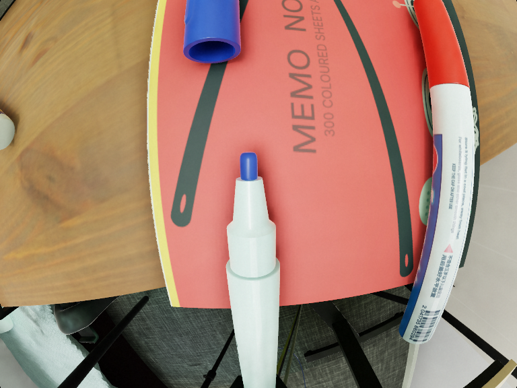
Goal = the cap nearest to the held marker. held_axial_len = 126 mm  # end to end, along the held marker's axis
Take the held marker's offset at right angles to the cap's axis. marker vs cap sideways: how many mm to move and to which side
8 mm, left

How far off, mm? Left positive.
-8 mm

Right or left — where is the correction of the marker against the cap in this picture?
Left

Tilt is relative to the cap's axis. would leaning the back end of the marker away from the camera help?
no

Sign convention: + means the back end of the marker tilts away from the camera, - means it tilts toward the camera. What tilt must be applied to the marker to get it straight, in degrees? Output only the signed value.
-7

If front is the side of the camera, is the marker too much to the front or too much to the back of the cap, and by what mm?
Too much to the front, 5 mm.
